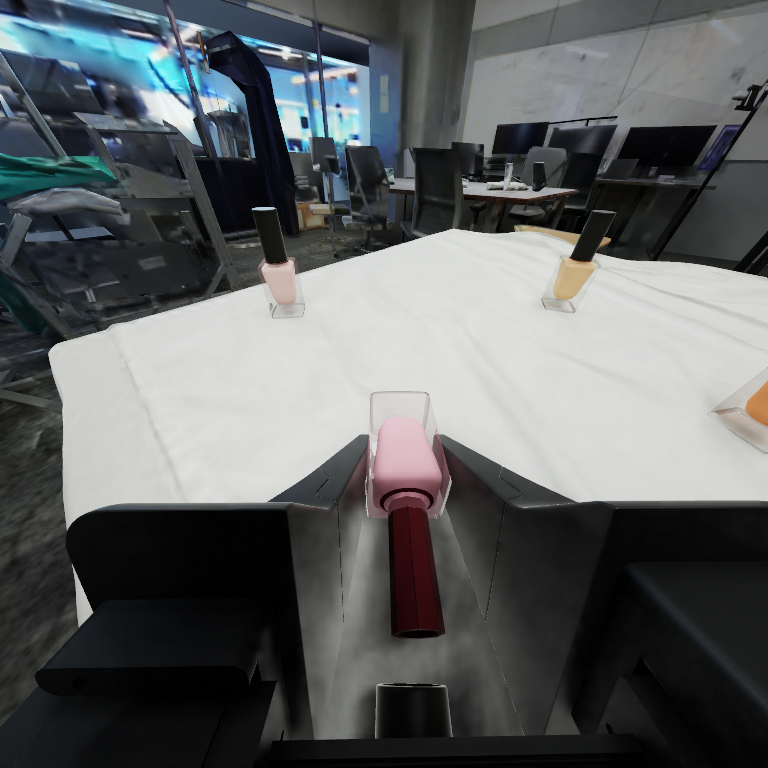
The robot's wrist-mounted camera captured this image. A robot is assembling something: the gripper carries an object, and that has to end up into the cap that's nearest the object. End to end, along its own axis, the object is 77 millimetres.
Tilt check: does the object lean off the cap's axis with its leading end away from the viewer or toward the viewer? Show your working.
If it were straight, the object would be seen about 93° from end-on
It's seen about 98° from end-on
Its back end leans 98 - 93 = 5° away from the viewer, so its leading end points toward the viewer
Answer: toward
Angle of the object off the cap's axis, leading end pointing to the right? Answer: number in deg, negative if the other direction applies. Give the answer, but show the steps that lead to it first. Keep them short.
Leading end at [418, 634]
50 mm back along its center line: [402, 457]
If it were straight, that would be at [406, 451]
The difference has a component of 4.3 px to the left
At about 2.56 px/mm, that's 4.3 / 2.56 = 1.7 mm
Its back end leans asin(1.7 / 50) = 2° that way, so its leading end points to the right
Answer: 2
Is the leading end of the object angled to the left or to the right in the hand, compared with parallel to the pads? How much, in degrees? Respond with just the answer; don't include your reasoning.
0 degrees
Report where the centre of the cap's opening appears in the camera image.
[411, 684]
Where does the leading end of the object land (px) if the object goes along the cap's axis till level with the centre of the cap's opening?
[421, 687]
